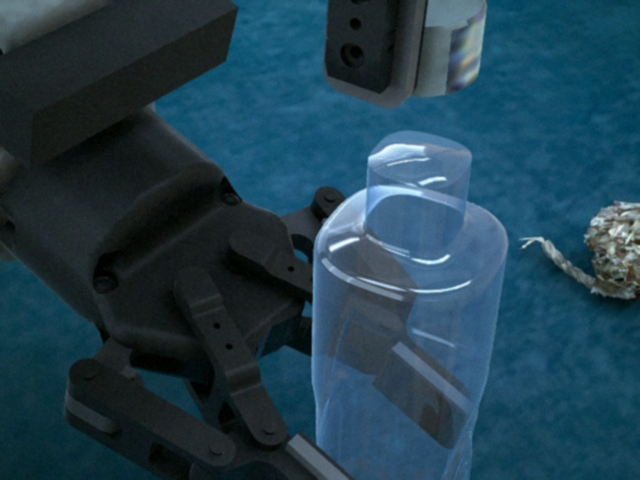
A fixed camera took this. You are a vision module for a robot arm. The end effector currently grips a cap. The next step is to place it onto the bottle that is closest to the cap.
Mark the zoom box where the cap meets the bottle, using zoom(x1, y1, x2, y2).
zoom(260, 0, 490, 230)
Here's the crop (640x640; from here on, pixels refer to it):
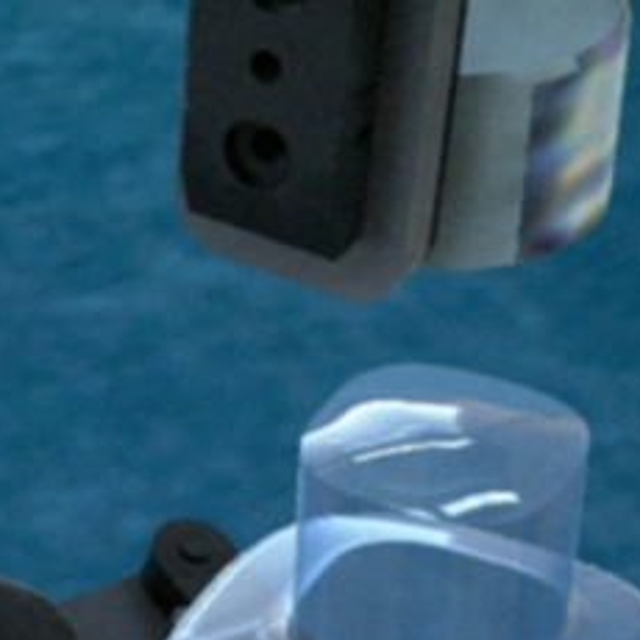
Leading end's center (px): [419, 179]
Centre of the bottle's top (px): [445, 439]
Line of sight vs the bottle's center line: 56°
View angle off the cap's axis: 62°
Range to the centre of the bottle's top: 30.1 cm
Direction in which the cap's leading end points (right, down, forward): [-0.01, 0.80, 0.60]
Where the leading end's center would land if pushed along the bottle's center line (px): [402, 438]
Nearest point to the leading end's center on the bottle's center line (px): [464, 180]
